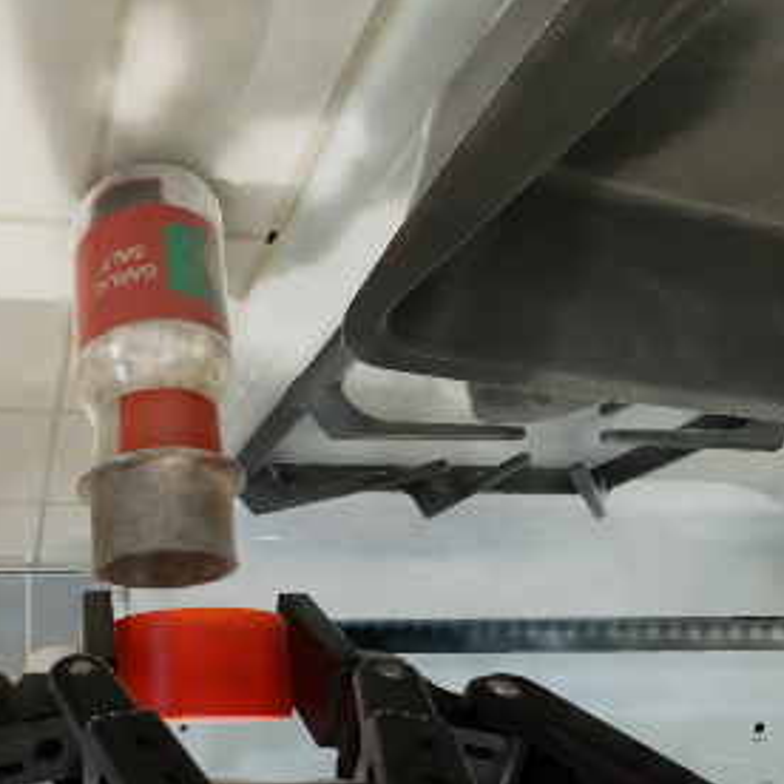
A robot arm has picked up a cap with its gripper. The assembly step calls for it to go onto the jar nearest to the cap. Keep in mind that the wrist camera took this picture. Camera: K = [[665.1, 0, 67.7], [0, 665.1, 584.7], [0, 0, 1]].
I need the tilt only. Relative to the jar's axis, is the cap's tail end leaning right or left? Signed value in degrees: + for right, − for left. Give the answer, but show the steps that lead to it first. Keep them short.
Leading end at [194, 624]
20 mm back along its center line: [199, 706]
If it were straight, that would be at [200, 705]
The difference has a component of 1.4 px left
At about 4.24 px/mm, that's 1.4 / 4.24 = 0.3 mm
Its tail end leans asin(0.3 / 20) = 1° that way, so its leading end points right
So: -1
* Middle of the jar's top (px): [164, 571]
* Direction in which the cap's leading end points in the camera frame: [-0.01, -0.97, 0.24]
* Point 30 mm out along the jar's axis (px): [171, 687]
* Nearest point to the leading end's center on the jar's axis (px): [167, 628]
